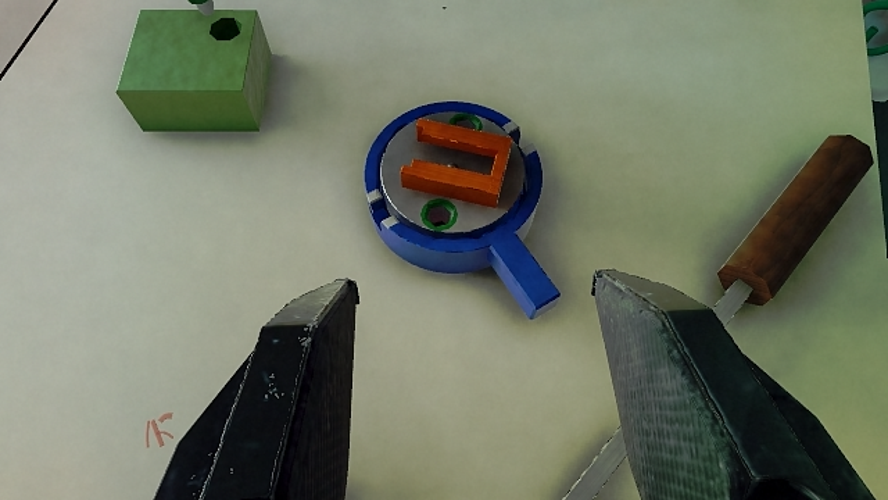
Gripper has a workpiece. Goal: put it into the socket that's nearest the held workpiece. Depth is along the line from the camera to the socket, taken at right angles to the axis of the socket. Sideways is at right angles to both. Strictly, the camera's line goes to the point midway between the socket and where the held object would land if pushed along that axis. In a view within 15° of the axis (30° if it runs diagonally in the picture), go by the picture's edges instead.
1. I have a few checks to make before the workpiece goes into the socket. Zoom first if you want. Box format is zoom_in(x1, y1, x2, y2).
zoom_in(140, 0, 280, 140)
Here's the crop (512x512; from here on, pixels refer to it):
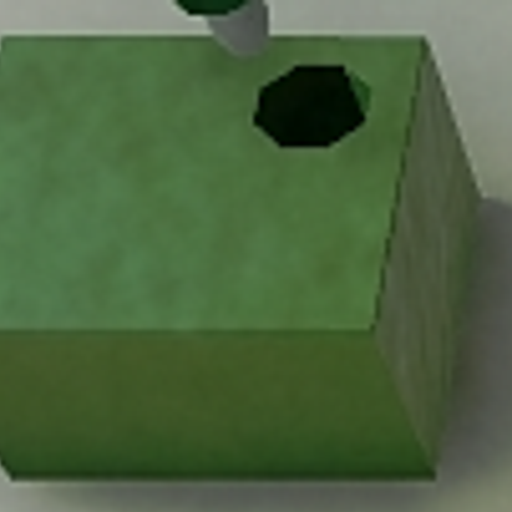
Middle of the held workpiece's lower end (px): [250, 43]
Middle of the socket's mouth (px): [312, 105]
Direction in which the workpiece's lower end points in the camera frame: [0.03, 0.41, 0.91]
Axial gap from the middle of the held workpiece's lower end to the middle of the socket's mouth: 11.3 mm
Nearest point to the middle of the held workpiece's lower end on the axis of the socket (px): [281, 29]
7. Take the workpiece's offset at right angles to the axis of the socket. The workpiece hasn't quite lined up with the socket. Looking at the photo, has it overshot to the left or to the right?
It has overshot to the left.
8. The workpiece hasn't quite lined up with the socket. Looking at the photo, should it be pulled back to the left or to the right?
It should be pulled back to the right.
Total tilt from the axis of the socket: 3 degrees
